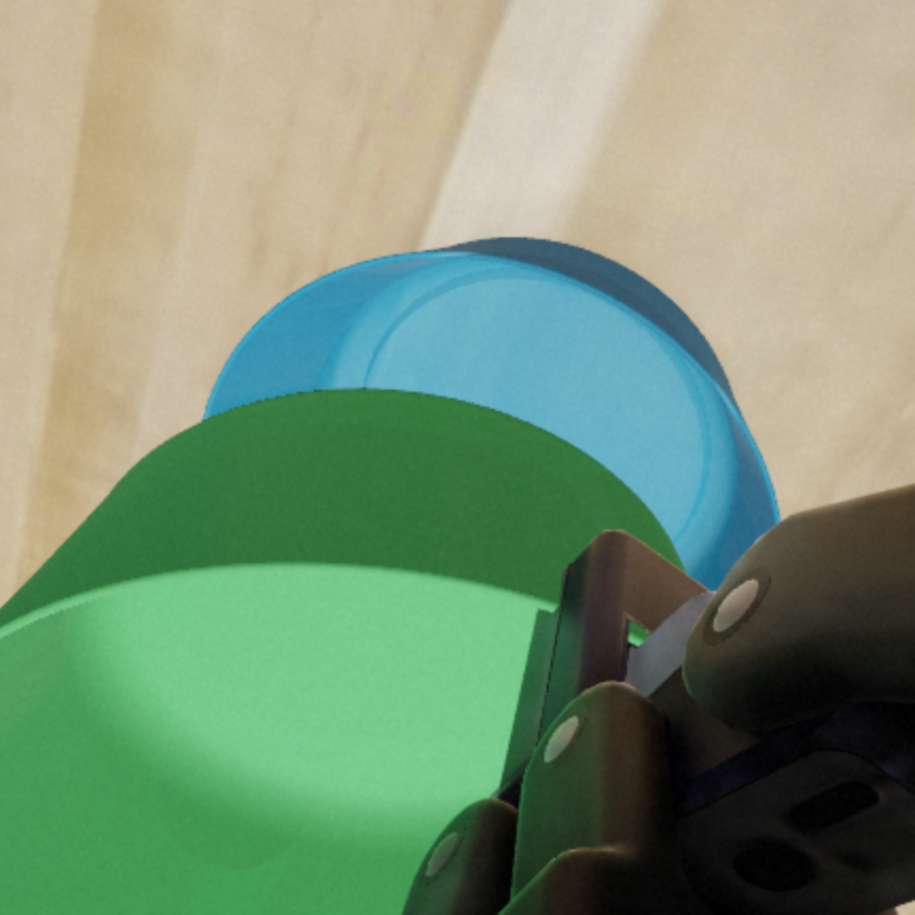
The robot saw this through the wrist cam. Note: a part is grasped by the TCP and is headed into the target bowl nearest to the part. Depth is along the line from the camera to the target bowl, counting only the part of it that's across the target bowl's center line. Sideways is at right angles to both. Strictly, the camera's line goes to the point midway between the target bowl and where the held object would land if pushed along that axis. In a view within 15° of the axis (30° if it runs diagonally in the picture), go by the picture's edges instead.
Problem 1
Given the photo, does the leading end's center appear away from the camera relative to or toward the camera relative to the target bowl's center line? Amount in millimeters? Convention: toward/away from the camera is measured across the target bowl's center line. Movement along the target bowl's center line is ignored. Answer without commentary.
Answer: Toward, 10.2 mm
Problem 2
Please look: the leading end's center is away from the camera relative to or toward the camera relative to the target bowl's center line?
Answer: Toward
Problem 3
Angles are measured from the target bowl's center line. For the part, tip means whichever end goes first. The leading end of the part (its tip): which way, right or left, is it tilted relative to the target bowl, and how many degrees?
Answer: Left, 16°
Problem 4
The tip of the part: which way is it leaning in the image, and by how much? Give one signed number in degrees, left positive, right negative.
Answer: 16°
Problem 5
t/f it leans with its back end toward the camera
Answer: false
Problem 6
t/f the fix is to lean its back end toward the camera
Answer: true
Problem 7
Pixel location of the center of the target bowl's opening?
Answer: [476, 550]
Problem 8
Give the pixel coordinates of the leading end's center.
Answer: [392, 627]
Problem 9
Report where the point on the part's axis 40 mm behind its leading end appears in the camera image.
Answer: [366, 837]
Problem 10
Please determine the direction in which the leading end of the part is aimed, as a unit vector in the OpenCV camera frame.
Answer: [0.02, -0.72, 0.69]
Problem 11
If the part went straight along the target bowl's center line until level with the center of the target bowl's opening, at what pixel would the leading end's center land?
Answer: [466, 496]
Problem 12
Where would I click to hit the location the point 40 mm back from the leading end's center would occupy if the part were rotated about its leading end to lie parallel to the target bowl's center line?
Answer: [296, 796]
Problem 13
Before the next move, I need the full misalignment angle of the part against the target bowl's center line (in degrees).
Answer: 17°
